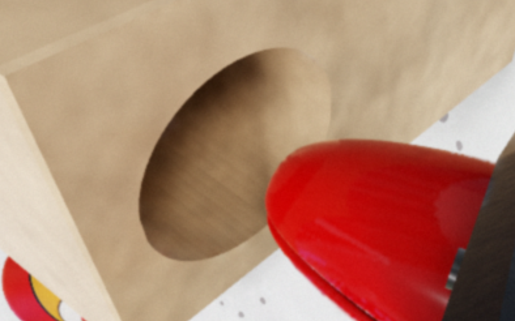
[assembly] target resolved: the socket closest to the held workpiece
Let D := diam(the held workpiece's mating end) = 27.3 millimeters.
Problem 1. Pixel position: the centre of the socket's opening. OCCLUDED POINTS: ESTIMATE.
(247, 160)
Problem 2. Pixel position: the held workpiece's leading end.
(279, 181)
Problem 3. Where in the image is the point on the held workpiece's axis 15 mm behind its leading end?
(387, 231)
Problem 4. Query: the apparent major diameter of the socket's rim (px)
248
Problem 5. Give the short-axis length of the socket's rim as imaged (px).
144
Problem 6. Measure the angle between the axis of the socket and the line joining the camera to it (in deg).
57.6
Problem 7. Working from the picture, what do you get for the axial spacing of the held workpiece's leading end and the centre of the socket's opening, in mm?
6
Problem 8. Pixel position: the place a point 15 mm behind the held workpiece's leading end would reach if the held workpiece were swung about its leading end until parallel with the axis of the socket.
(374, 248)
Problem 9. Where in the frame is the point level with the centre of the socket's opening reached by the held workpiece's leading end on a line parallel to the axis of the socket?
(247, 158)
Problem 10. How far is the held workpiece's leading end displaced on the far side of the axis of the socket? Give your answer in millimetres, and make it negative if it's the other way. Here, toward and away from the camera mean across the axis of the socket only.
0
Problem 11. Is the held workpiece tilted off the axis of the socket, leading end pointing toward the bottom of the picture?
Yes
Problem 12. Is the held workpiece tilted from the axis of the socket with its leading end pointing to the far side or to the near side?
Near side
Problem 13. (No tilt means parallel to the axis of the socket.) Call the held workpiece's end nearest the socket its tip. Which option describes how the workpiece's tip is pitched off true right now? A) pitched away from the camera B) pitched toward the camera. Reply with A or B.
B
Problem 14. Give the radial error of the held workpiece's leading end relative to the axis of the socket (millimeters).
0
